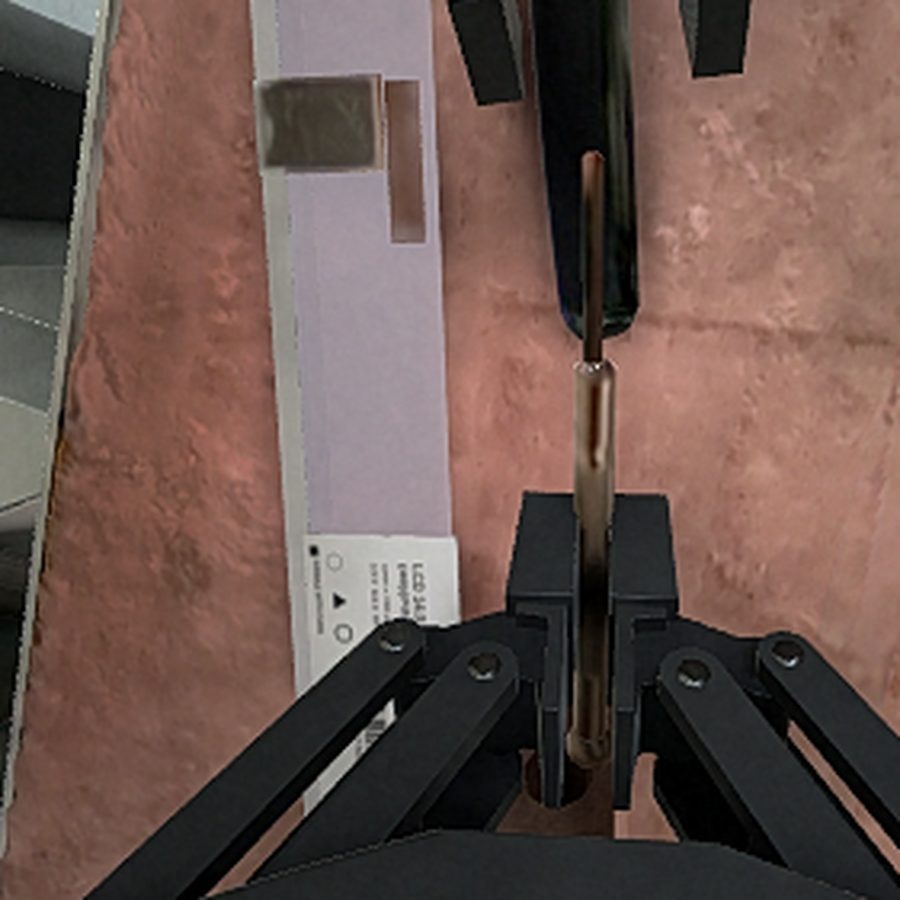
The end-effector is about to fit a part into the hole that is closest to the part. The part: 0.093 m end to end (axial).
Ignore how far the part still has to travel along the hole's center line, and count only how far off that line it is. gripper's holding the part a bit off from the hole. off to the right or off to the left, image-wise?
to the right
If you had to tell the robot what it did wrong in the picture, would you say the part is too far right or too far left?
I'd say it's too far right.
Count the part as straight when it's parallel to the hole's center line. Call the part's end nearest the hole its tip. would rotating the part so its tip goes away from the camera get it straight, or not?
no
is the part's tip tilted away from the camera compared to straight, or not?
yes
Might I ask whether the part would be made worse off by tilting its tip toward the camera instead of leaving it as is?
No
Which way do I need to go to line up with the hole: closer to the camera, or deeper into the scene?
Deeper into the scene.
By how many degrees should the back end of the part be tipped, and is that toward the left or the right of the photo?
4°, toward the left.
